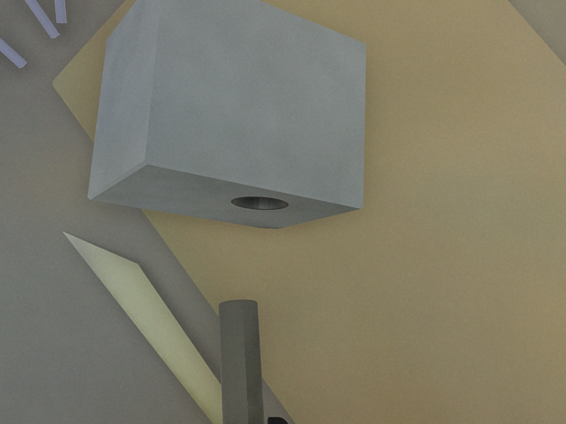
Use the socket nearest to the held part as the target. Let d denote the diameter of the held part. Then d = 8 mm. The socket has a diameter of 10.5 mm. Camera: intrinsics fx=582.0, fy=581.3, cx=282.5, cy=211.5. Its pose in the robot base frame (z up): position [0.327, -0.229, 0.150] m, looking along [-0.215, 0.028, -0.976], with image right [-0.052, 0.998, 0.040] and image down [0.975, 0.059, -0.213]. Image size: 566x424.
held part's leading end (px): (237, 302)
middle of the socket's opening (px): (259, 203)
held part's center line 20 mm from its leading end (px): (242, 405)
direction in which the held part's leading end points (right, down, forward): [-0.07, -0.95, 0.32]
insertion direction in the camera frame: [0.05, -0.98, 0.21]
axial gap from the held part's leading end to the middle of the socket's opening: 21.0 mm
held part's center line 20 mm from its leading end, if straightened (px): (231, 405)
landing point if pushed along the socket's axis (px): (244, 202)
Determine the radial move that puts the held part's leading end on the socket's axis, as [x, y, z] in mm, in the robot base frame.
[0.0, 3.3, 0.2]
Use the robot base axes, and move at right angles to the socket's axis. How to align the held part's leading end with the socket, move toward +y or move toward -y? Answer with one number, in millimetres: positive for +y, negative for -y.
+3.3
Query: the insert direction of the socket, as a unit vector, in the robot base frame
[-1.00, 0.00, 0.00]
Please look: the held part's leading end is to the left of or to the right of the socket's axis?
left
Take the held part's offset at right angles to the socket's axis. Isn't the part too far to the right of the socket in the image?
No
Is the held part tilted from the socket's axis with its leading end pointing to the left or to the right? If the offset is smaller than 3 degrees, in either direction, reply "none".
left
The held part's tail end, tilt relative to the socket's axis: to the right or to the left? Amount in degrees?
right, 6 degrees
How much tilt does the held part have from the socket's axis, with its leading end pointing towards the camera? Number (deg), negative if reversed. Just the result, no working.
-7
